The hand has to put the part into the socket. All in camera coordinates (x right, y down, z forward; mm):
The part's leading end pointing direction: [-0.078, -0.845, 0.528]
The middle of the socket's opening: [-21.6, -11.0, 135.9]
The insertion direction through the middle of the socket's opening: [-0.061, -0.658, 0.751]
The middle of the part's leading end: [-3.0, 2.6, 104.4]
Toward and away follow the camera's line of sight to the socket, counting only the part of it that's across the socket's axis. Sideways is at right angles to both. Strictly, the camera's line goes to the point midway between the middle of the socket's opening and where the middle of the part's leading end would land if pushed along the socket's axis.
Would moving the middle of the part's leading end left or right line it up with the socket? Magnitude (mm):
Left, 16 mm
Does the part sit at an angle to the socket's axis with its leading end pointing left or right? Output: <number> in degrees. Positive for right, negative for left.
-3
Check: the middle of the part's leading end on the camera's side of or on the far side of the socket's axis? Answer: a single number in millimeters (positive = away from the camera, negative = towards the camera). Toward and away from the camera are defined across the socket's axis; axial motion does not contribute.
-12
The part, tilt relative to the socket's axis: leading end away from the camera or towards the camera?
Towards
